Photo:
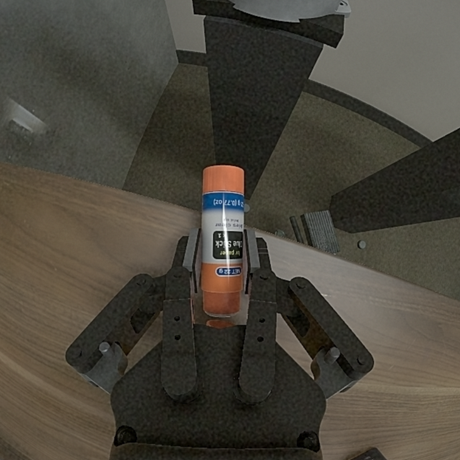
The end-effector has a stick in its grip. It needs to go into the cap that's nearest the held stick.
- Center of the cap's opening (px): [224, 325]
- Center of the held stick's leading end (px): [221, 312]
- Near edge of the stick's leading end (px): [220, 317]
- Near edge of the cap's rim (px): [223, 330]
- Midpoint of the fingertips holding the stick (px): [222, 246]
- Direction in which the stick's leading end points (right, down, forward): [-0.01, 1.00, 0.05]
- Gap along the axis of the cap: 13.5 mm
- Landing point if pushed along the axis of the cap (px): [217, 330]
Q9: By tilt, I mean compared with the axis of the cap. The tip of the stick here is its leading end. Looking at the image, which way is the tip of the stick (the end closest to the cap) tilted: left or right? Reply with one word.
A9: right
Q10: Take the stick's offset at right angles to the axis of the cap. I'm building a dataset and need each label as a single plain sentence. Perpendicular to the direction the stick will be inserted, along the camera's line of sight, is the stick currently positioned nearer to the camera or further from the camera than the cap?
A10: It is positioned nearer to the camera.
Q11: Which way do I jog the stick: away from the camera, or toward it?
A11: away
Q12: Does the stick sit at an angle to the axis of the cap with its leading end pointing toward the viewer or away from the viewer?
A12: Away
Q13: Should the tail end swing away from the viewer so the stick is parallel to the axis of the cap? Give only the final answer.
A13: Yes
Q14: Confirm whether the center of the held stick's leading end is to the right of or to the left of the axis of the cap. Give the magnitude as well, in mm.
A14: 4.2 mm left
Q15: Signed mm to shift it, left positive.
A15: -4.2 mm
